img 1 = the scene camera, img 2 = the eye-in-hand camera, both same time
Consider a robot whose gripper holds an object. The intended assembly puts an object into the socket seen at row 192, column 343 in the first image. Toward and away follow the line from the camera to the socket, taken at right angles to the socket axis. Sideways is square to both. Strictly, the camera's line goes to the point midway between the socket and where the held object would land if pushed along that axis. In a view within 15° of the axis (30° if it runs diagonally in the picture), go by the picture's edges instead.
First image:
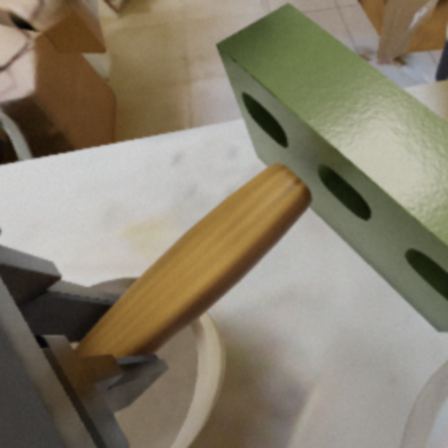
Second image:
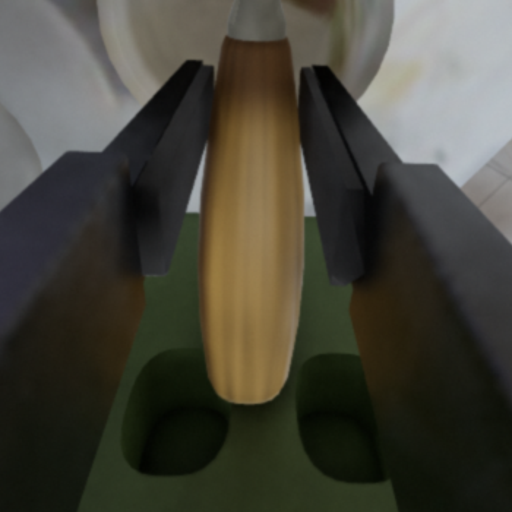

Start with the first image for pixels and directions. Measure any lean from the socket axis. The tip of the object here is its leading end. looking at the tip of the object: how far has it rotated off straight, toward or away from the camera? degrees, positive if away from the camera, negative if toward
-4°
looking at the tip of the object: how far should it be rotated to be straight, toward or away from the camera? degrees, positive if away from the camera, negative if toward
+4°
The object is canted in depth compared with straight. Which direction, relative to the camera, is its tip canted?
Toward the camera
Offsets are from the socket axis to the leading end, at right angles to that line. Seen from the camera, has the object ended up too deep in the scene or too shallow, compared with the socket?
Too deep
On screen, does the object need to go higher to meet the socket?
No
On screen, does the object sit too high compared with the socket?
Yes
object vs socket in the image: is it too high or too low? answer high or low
high
